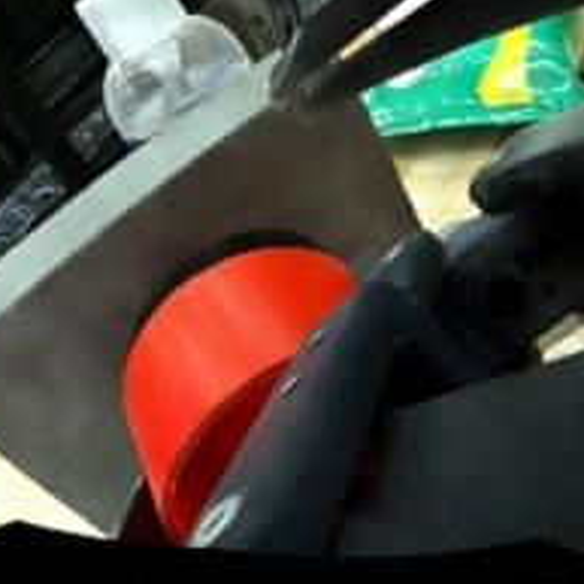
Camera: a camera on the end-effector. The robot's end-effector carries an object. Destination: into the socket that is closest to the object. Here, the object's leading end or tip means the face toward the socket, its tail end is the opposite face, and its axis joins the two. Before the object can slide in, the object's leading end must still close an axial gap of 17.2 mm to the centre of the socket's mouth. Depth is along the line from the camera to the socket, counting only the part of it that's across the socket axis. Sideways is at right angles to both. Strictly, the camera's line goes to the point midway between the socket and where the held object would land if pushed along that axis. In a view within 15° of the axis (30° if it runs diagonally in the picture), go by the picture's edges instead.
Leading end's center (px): (253, 362)
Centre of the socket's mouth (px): (250, 347)
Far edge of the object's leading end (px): (306, 427)
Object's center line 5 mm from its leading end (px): (262, 376)
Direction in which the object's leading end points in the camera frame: [-0.42, -0.59, 0.69]
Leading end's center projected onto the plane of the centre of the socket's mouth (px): (226, 326)
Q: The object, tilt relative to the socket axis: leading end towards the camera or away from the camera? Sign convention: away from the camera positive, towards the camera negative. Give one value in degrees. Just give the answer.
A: -6
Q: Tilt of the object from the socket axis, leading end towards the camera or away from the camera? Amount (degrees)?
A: Towards, 6 degrees
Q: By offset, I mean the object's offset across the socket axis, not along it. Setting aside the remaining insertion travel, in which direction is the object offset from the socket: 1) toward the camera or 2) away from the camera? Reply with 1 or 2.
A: 1
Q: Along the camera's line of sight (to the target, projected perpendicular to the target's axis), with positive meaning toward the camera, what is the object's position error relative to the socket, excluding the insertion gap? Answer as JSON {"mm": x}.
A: {"mm": 9.3}
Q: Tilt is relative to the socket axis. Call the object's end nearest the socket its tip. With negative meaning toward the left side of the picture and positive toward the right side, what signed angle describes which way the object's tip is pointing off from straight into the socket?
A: +4°
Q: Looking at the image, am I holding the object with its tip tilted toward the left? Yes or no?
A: No
